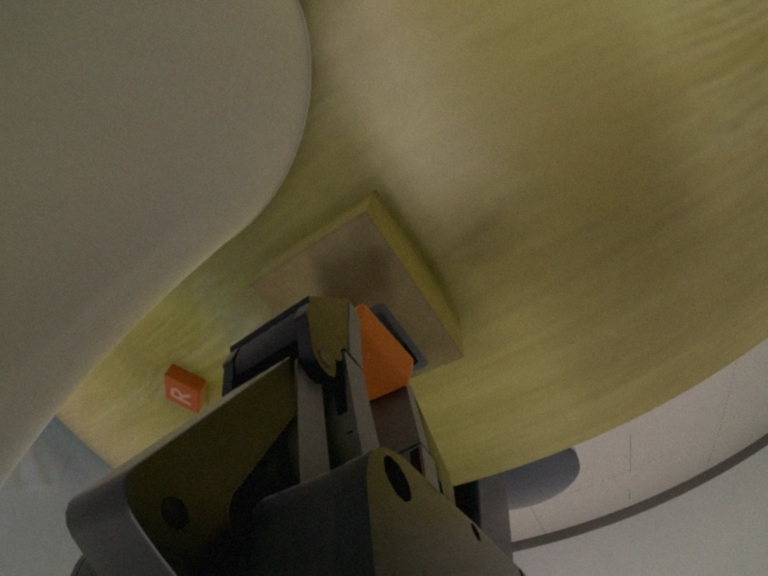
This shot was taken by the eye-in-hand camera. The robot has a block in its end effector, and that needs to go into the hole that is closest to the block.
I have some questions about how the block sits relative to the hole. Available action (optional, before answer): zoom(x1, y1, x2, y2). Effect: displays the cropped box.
zoom(220, 140, 520, 440)
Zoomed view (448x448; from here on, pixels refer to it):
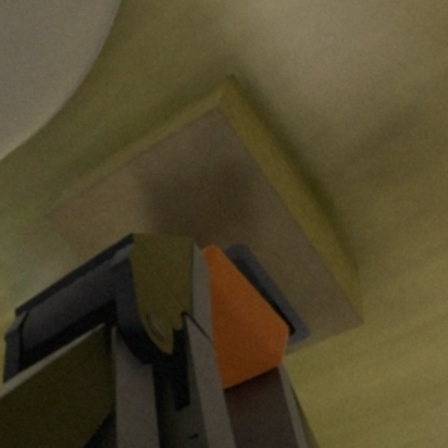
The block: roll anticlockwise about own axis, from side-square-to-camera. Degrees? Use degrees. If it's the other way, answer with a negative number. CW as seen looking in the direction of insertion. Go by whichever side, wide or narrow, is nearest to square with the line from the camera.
-31
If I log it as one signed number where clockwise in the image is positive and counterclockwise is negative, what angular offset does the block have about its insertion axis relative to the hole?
-7°
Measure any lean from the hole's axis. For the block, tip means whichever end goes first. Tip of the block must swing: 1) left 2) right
1
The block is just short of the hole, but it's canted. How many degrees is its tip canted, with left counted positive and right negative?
-6°
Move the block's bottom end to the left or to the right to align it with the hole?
Right
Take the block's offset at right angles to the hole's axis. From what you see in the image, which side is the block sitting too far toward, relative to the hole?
The left
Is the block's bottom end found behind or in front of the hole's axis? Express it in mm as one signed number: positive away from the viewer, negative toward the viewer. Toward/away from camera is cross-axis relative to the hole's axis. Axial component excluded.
-18.3
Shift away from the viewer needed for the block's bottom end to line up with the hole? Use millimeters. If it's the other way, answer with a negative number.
18.3
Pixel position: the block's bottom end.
(209, 310)
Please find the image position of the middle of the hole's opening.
(224, 316)
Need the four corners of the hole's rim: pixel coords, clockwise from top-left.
(149, 298), (239, 254), (298, 332), (211, 367)
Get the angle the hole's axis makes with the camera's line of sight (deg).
41
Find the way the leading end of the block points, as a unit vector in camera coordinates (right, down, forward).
[0.20, -0.47, 0.86]
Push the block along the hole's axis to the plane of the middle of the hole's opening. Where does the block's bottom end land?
(220, 266)
